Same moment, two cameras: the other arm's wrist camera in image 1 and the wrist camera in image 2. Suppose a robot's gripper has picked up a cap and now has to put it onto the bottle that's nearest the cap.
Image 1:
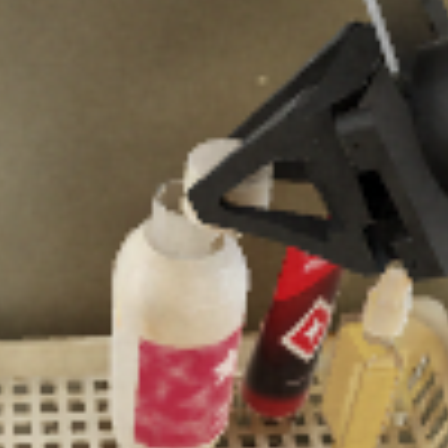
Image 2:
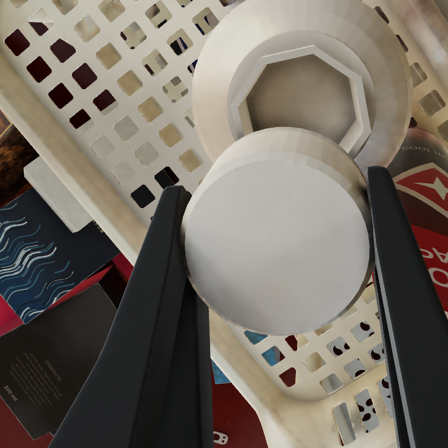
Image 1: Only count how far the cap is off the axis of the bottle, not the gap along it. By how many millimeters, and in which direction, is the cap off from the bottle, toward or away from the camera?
10.0 mm toward the camera
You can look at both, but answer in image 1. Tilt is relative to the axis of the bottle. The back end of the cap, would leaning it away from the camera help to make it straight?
Yes
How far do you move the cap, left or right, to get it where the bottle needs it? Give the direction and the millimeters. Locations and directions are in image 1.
15.2 mm left
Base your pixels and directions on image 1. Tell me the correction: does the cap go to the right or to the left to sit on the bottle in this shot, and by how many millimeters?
To the left, 15.2 millimeters
